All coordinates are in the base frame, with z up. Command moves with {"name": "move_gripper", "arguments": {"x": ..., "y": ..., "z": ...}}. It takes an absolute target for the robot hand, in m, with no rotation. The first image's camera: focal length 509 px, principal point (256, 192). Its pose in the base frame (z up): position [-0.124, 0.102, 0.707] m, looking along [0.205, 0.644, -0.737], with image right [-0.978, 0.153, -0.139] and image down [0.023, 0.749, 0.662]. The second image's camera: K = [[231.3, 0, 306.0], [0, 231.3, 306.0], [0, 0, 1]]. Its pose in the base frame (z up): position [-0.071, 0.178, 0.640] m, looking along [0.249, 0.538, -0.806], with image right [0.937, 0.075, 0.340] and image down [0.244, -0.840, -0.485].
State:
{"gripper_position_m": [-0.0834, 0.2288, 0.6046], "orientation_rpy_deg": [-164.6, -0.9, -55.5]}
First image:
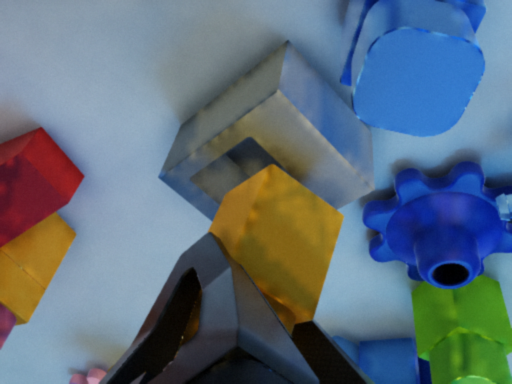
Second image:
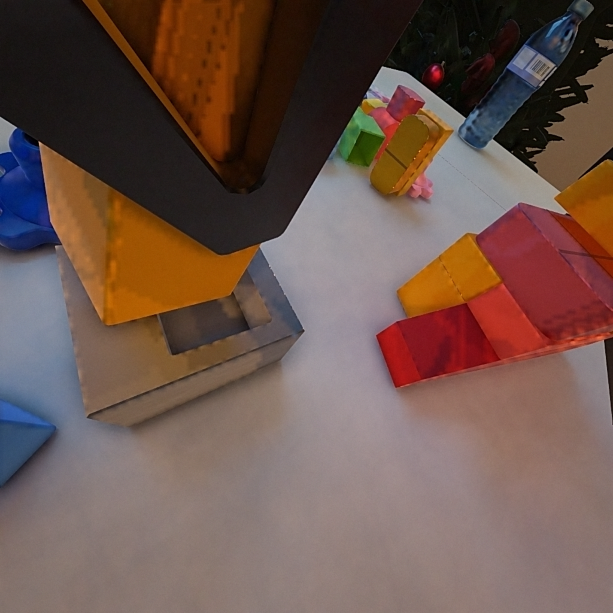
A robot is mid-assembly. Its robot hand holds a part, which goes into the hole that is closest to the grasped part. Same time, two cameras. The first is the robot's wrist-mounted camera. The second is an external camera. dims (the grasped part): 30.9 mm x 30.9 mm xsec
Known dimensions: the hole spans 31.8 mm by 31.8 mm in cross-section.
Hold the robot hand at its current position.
{"name": "move_gripper", "arguments": {"x": -0.0834, "y": 0.2288, "z": 0.6046}}
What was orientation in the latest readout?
[-164.6, -0.9, -55.5]
